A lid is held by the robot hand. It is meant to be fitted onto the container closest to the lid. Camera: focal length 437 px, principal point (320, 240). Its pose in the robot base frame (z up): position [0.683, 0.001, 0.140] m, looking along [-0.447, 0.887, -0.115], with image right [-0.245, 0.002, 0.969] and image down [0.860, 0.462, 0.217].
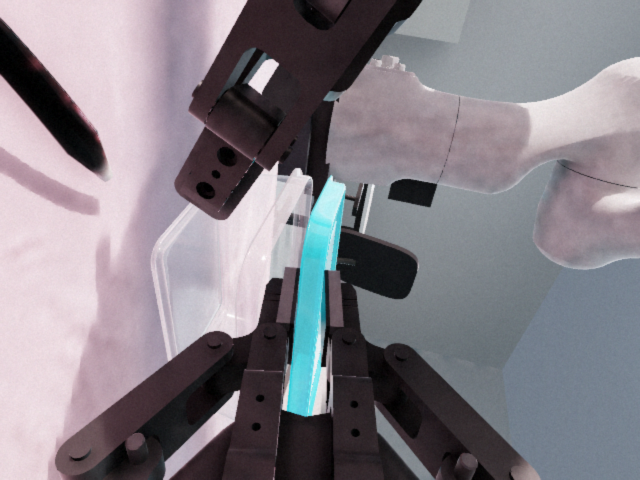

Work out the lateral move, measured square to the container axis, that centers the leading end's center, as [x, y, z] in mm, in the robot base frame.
[3.3, -8.0, 0.0]
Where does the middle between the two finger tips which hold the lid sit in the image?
(310, 295)
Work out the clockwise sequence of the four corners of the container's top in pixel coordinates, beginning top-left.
(315, 163), (298, 320), (253, 444), (256, 276)
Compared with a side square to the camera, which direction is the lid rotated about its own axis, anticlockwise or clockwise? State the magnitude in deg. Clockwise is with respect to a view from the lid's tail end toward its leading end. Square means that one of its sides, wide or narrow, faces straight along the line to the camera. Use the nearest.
31.1 deg anticlockwise
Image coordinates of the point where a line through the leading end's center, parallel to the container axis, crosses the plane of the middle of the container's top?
(286, 304)
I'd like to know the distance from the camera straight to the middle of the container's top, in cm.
25.6 cm
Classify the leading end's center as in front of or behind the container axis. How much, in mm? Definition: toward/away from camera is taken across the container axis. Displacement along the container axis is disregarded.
Can't tell exactly from this view: probably between 4.0 mm in front and 12.0 mm behind. A closer look or another angle would help.
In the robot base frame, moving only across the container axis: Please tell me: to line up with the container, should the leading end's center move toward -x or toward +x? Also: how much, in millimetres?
3.3 mm +x
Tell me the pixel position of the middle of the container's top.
(284, 305)
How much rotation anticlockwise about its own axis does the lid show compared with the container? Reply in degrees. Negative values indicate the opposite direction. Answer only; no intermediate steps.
-15.9
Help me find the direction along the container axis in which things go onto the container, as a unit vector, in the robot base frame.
[0.00, 0.00, -1.00]
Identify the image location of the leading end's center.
(308, 309)
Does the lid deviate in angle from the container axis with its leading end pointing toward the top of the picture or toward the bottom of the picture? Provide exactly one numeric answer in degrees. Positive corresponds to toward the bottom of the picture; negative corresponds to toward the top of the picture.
4.5
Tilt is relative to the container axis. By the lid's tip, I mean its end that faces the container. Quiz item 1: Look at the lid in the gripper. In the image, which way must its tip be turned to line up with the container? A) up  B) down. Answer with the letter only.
A
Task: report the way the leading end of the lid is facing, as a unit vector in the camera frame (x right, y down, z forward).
[-0.99, -0.14, 0.09]
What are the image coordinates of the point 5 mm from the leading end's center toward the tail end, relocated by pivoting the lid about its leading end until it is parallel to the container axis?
(316, 311)
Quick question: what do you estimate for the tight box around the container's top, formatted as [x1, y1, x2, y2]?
[253, 163, 315, 444]
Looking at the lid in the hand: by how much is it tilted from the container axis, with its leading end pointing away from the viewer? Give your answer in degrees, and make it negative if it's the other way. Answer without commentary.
-1.0
